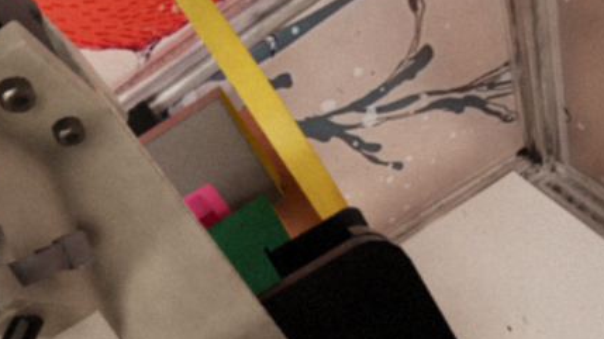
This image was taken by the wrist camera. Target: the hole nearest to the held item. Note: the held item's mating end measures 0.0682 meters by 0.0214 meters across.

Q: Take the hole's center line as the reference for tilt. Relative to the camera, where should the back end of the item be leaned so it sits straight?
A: Away from the camera
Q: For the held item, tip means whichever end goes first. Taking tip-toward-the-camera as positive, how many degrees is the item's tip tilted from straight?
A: -5.2 degrees
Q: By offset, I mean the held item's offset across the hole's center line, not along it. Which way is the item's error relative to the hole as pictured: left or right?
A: Right
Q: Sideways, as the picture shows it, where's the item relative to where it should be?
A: Too far right
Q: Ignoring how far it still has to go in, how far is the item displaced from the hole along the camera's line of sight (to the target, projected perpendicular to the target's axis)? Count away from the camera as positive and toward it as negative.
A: -14.1 mm
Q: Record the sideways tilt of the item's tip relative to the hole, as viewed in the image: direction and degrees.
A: Left, 4.2°
